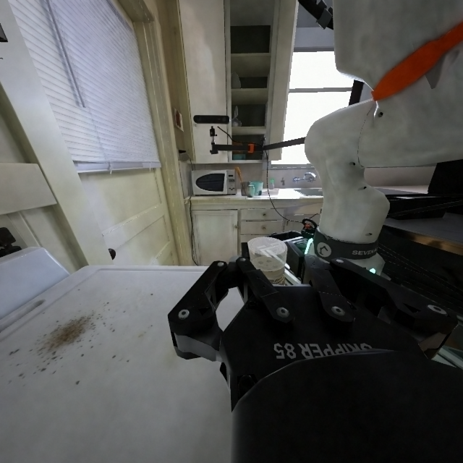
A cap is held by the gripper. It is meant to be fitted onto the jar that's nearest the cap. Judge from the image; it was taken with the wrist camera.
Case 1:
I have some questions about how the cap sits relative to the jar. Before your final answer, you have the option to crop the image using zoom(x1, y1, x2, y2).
zoom(220, 210, 320, 310)
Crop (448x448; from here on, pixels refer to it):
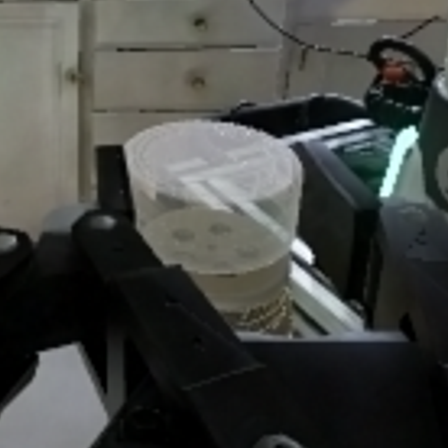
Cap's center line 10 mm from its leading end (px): [207, 185]
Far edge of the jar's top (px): [214, 206]
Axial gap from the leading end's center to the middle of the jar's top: 8.6 mm
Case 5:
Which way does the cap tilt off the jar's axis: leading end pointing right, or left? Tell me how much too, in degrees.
0°
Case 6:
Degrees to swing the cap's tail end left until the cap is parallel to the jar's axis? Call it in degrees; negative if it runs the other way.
0
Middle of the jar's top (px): [211, 247]
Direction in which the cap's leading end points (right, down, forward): [0.04, 0.92, 0.39]
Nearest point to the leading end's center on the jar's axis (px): [214, 219]
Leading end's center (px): [204, 219]
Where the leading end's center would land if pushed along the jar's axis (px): [202, 246]
